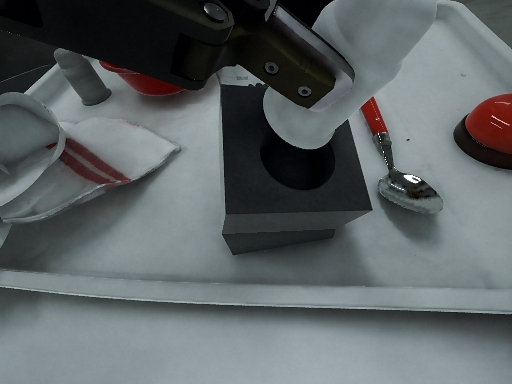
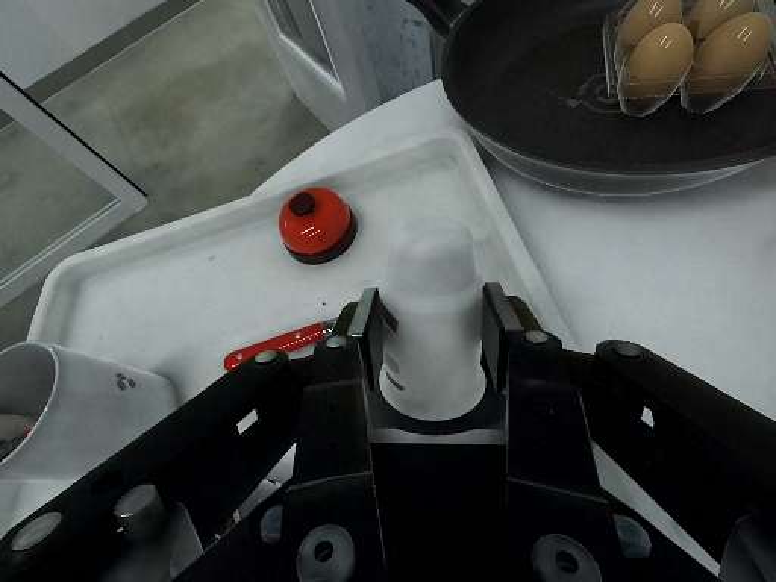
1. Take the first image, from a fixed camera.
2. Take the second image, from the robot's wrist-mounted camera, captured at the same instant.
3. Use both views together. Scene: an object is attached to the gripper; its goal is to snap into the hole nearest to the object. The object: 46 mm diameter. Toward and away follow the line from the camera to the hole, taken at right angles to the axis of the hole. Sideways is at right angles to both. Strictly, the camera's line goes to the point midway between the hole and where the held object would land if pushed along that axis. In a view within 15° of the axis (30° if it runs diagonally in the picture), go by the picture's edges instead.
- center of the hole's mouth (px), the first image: (298, 153)
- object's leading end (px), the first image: (300, 113)
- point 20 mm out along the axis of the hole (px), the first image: (311, 133)
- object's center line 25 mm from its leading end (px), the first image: (326, 82)
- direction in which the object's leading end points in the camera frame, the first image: [-0.35, 0.31, 0.88]
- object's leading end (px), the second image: (431, 378)
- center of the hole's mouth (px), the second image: (468, 379)
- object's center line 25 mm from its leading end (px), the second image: (431, 332)
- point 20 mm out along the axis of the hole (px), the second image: (472, 353)
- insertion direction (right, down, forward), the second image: [0.07, 0.74, 0.66]
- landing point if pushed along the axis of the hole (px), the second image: (431, 393)
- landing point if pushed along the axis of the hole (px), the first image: (293, 126)
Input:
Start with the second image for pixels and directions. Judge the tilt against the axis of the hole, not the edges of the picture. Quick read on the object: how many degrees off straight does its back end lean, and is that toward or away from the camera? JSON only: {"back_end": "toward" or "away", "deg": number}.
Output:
{"back_end": "away", "deg": 11}
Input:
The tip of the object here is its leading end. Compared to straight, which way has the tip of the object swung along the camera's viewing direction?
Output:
Toward the camera
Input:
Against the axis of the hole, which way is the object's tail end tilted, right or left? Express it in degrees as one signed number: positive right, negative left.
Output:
-2
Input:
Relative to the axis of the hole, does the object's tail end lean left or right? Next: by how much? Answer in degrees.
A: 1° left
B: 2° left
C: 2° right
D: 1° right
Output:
B
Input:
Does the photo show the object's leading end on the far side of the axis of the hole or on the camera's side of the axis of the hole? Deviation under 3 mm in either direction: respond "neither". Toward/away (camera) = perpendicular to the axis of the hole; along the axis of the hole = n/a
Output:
camera's side
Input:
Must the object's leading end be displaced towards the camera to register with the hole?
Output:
no
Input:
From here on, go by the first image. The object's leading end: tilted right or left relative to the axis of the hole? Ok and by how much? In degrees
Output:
11° left
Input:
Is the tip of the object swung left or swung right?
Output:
It's swung left.
